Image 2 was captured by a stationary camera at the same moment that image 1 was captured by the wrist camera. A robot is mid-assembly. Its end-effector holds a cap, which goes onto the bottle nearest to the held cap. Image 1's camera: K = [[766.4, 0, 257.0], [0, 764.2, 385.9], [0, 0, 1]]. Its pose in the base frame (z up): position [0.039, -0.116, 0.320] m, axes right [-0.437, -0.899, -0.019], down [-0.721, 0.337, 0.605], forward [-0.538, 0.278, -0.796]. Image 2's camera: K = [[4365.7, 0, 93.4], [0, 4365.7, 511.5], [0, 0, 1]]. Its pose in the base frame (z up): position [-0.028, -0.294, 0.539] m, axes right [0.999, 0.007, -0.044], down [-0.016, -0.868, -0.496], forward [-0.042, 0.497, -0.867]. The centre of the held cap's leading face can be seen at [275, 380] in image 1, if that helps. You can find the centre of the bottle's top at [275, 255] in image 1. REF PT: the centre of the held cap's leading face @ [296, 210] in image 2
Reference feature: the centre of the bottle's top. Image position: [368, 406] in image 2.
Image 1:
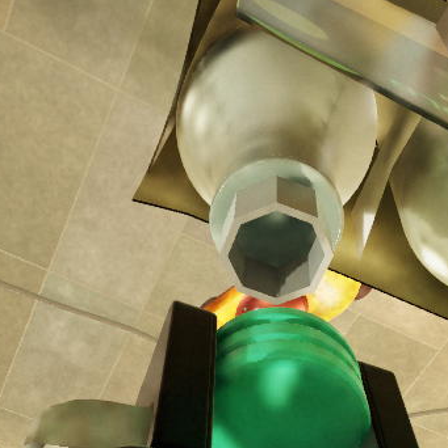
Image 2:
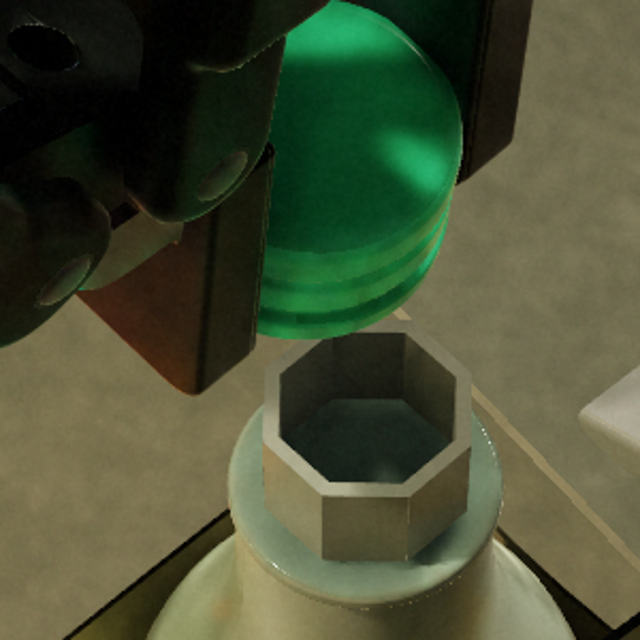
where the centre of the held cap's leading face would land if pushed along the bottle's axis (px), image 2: [298, 379]
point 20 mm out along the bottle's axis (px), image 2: [370, 287]
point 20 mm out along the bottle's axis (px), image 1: [275, 315]
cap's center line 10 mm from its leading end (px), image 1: [278, 415]
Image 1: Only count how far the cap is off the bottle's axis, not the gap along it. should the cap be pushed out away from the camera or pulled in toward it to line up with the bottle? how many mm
pulled in toward the camera, 7.0 mm
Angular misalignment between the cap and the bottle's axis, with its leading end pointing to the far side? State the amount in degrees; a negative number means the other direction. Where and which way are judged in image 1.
7
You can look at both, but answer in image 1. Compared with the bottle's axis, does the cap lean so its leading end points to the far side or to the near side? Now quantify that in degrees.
7° to the far side
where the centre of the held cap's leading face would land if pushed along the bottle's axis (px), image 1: [275, 289]
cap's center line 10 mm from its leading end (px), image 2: [307, 153]
